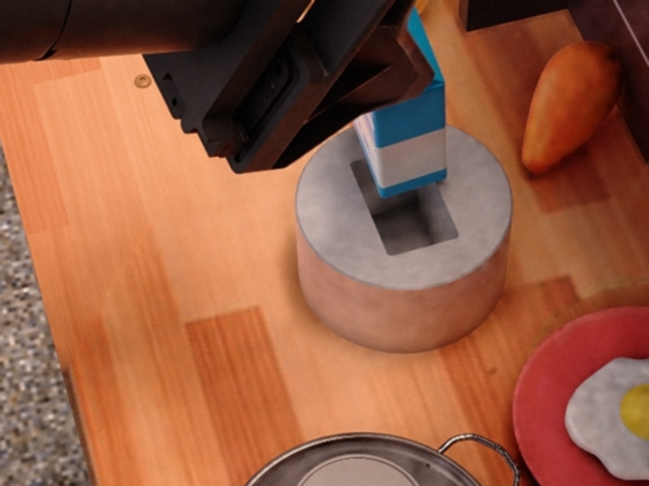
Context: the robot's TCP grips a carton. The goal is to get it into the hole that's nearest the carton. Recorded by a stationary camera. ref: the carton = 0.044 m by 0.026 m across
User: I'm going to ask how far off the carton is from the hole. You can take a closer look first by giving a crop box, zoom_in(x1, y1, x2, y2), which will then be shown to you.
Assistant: zoom_in(190, 0, 560, 370)
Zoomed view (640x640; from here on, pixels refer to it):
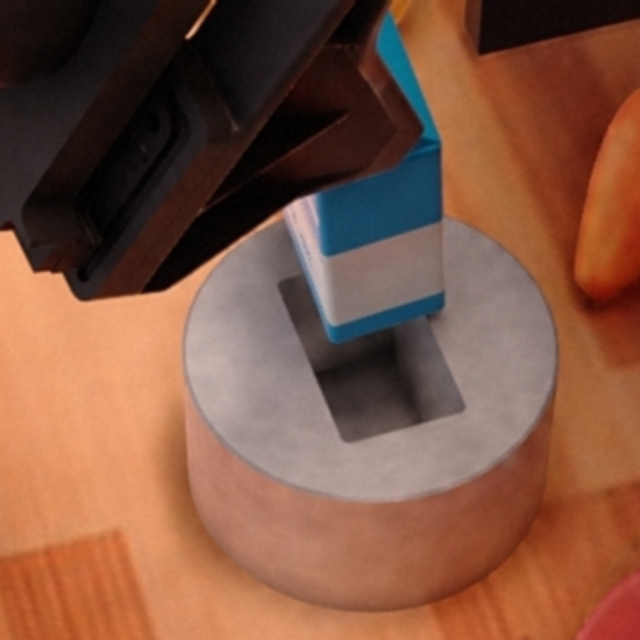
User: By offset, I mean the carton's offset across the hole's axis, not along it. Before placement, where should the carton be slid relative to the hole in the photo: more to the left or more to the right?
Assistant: It should be slid more to the right.
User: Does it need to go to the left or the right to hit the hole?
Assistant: right
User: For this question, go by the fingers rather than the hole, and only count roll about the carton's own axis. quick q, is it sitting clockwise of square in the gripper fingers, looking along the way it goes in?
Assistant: yes
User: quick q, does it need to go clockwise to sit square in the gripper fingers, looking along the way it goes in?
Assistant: no
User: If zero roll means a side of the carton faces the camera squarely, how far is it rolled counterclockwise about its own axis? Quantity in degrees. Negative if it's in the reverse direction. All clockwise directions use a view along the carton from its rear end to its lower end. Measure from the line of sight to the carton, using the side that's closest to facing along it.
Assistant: 15
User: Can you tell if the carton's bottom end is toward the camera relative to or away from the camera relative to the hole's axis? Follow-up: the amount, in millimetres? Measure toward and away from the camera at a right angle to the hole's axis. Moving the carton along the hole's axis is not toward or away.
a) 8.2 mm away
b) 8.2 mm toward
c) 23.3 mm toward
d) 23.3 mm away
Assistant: d
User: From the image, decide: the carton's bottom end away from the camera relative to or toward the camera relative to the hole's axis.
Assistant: Away
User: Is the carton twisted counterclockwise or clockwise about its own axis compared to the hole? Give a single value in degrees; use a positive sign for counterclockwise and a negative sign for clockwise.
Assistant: -1
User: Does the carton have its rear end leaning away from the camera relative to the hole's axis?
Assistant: No
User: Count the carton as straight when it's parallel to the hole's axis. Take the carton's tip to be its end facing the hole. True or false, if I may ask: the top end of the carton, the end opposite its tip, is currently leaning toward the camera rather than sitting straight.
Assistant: True
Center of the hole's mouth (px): (370, 345)
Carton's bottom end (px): (356, 241)
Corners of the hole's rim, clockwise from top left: (275, 281), (395, 249), (468, 411), (343, 445)
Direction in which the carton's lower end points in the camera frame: [0.07, 0.40, 0.91]
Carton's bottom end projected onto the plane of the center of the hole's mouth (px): (356, 259)
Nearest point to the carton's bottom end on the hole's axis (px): (370, 328)
